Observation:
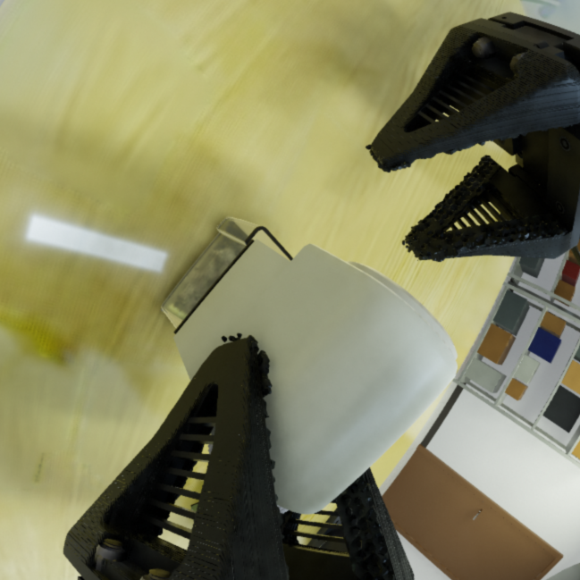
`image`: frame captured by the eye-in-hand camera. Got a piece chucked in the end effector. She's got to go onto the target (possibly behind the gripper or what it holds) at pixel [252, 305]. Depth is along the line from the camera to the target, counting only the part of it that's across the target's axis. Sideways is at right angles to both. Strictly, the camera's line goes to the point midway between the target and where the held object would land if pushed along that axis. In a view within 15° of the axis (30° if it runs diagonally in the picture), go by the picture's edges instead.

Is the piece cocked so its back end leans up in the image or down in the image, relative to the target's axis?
Down
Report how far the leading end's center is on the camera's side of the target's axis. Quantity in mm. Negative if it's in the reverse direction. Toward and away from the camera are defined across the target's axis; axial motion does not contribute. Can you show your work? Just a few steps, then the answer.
Leading end at [253, 317], target at [252, 305]
Gap along the axis ≈ 8.8 mm
Pushed straight on, it lands at [242, 308]
Its miss has a component of 5.2 px closer to the camera
Scale that way ≈ 1.75 px/mm
Offset = 5.2 / 1.75 = 3.0 mm
So: 3.0
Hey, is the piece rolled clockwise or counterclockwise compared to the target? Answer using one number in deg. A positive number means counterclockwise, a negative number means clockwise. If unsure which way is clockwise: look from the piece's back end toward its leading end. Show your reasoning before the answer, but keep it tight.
Across its leading end, its midline runs from [216, 360] to [291, 273]
Matched to the target, that would run from [215, 359] to [292, 274]
So it's rolled about 1° counterclockwise
So: 1
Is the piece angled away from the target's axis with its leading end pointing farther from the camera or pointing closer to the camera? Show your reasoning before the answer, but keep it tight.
Leading end at [253, 317]
50 mm back along its center line: [316, 390]
If it were straight, that would be at [333, 384]
The difference has a component of 8.4 px closer to the camera
At about 1.65 px/mm, that's 8.4 / 1.65 = 5.1 mm
Its back end leans asin(5.1 / 50) = 6° that way, so its leading end points farther from the camera
So: Farther
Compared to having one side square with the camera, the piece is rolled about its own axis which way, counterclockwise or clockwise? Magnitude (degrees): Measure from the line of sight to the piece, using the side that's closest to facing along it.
10° counterclockwise
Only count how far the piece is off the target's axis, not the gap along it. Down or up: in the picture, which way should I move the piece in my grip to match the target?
up
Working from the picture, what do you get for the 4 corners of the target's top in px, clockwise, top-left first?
[262, 222], [316, 283], [244, 373], [173, 332]
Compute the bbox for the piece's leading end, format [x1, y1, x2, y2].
[171, 236, 322, 381]
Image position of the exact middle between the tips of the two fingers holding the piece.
[289, 373]
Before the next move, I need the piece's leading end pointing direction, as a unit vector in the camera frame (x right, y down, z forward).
[-0.45, -0.45, 0.77]
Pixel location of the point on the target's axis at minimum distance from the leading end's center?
[262, 313]
